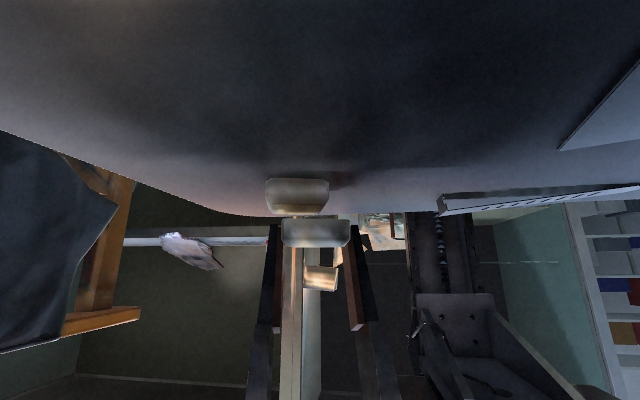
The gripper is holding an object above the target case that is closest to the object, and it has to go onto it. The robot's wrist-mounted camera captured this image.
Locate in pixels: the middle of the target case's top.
(296, 210)
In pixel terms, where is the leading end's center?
(314, 219)
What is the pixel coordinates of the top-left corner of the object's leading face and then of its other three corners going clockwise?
(281, 218), (352, 219), (339, 220), (283, 219)
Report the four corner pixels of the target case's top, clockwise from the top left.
(268, 203), (326, 204), (318, 215), (270, 214)
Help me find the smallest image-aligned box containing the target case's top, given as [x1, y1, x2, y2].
[268, 203, 326, 215]
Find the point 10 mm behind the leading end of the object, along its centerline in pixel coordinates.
(313, 238)
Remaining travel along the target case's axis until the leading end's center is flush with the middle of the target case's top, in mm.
6.8 mm
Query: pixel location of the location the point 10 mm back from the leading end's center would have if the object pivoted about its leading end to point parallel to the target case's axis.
(314, 238)
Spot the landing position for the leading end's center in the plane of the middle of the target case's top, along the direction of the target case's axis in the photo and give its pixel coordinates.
(314, 206)
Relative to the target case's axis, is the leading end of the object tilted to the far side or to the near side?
Near side
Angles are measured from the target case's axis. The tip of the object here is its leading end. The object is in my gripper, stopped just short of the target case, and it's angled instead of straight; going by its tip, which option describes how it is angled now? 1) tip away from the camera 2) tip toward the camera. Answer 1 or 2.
2
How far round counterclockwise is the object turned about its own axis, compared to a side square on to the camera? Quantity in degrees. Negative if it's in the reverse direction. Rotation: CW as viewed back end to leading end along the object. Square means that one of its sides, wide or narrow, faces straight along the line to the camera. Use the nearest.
-5
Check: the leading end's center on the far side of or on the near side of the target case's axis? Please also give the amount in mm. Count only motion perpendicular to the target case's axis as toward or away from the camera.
Hard to tell from this view: probably between 17.0 mm to the near side and 5.0 mm to the near side. A closer look or another angle would help.
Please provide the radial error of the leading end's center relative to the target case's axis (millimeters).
13.0
